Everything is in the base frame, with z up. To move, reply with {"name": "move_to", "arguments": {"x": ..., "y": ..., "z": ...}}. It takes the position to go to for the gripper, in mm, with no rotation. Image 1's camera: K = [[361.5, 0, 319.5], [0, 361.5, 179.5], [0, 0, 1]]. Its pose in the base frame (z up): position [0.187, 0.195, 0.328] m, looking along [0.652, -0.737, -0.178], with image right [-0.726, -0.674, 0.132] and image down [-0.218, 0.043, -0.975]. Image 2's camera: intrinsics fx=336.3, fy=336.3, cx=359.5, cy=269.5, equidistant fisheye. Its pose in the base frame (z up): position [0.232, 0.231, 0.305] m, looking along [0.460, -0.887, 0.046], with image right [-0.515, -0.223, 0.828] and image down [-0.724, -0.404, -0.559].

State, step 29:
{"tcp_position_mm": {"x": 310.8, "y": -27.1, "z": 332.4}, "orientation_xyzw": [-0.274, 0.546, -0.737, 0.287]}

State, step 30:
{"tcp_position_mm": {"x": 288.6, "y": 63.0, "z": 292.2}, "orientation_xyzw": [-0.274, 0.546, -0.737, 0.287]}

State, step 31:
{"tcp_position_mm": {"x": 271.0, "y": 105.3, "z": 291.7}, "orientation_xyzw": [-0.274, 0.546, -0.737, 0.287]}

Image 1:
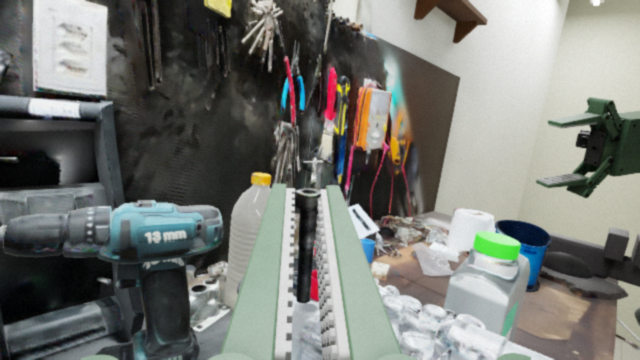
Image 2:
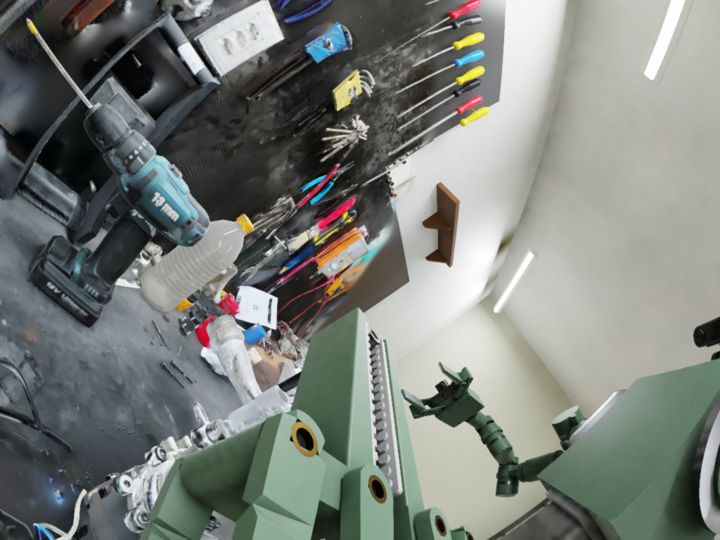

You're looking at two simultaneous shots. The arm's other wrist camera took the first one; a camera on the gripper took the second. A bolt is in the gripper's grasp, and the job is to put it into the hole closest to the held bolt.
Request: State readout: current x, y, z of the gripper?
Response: {"x": 271.0, "y": 105.3, "z": 291.7}
